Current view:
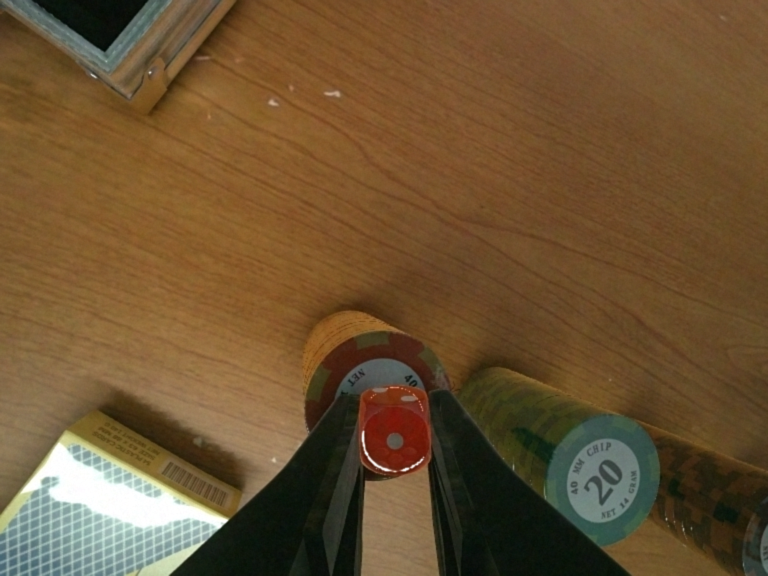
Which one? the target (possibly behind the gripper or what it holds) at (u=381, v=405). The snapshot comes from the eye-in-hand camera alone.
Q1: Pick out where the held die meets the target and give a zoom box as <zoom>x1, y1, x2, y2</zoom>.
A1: <zoom>240, 276, 540, 576</zoom>
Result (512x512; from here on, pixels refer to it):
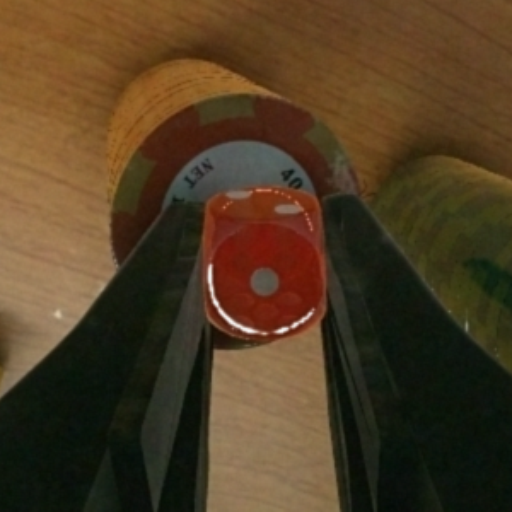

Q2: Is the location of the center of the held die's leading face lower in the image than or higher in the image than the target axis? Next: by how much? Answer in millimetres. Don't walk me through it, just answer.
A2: lower, 1.8 mm

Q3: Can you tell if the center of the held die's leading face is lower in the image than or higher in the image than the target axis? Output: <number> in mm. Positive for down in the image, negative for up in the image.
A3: 1.8

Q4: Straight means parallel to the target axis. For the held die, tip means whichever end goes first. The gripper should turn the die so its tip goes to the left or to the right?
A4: So the tip goes to the left.

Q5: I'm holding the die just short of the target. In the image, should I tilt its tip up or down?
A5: Down

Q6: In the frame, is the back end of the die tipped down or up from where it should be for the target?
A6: down

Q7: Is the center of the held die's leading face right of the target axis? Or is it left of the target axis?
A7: right

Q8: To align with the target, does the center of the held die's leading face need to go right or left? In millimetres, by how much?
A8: left, 3.1 mm
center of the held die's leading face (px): [263, 236]
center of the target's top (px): [241, 221]
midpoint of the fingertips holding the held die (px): [263, 233]
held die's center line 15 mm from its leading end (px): [264, 279]
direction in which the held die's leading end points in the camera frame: [0.02, -0.05, 1.00]
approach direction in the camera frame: [-0.21, -0.02, 0.98]
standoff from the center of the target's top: 2.1 mm
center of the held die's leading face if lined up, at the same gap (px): [243, 226]
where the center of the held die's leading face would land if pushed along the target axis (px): [260, 231]
